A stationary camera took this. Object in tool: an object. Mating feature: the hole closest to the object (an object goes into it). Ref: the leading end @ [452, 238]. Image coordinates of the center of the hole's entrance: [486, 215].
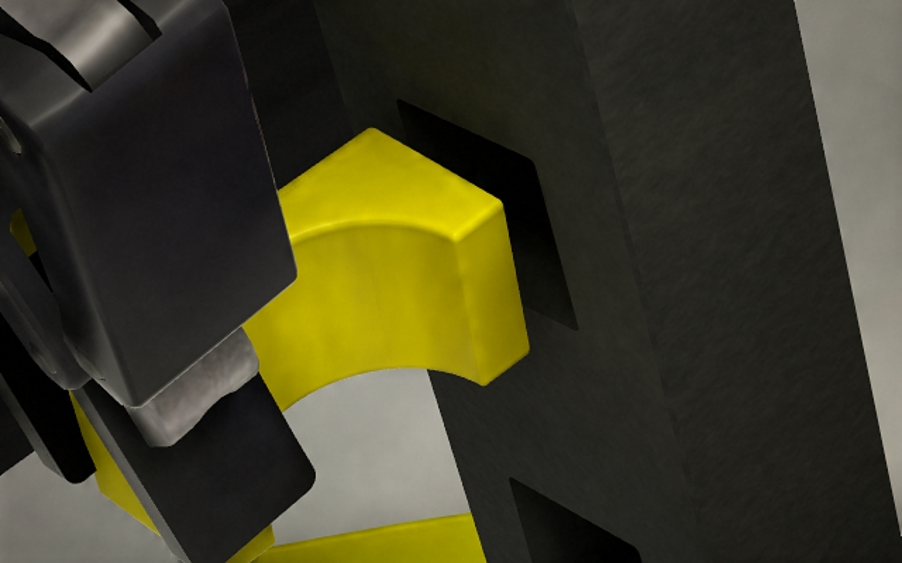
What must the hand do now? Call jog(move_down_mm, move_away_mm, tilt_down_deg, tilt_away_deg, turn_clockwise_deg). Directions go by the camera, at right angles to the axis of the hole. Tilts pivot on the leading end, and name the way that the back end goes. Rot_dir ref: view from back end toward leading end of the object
jog(0.2, -0.5, 0, 1, -6)

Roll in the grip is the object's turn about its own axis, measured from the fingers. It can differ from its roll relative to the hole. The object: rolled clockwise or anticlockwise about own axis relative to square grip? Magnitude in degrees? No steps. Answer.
12° clockwise

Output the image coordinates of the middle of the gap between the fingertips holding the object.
[185, 480]

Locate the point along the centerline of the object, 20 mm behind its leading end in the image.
[352, 312]

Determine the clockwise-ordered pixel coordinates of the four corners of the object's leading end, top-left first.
[369, 118], [506, 199], [535, 357], [402, 274]

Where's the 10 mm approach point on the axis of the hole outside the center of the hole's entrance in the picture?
[436, 251]

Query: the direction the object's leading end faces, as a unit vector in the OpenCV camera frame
[0.73, -0.54, 0.43]

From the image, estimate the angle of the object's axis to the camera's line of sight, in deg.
64

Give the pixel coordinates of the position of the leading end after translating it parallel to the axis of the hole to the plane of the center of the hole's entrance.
[484, 215]

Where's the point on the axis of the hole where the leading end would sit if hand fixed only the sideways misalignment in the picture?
[454, 238]
